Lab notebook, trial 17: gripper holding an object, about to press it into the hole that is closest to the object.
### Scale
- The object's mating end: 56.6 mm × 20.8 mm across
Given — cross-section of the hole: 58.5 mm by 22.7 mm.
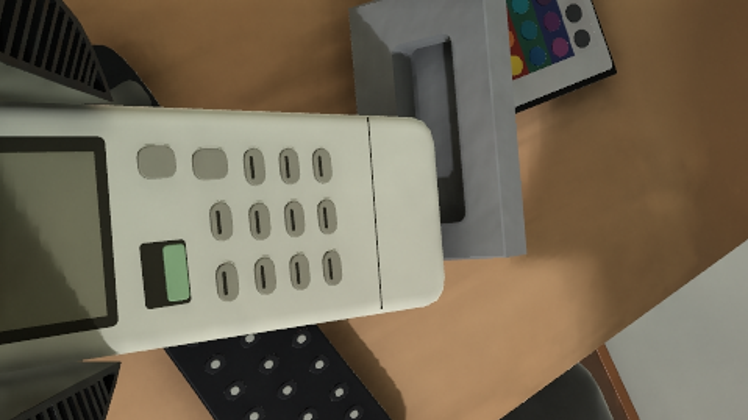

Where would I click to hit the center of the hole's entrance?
[427, 131]

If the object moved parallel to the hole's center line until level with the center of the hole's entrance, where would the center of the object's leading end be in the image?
[428, 211]

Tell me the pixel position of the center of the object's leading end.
[421, 211]

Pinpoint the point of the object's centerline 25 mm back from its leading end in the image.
[357, 215]

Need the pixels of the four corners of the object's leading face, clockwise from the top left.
[393, 137], [436, 128], [449, 290], [406, 290]

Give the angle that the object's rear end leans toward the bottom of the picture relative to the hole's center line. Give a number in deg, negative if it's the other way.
+1

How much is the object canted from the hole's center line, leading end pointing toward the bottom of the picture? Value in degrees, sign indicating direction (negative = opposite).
-1

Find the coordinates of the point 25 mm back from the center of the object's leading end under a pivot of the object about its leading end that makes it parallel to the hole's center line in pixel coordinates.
[371, 215]

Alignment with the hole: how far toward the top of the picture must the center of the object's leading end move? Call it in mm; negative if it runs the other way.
+25.0

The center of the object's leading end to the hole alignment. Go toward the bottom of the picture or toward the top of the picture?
Up

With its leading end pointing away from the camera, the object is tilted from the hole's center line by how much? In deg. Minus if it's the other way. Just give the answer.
-13

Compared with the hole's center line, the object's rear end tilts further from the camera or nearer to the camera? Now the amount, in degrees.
13° further

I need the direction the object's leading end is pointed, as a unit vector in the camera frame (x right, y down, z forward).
[0.76, -0.06, 0.64]

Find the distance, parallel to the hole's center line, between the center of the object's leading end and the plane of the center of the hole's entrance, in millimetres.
4.3 mm

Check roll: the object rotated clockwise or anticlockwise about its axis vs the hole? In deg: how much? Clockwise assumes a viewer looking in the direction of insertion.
0°
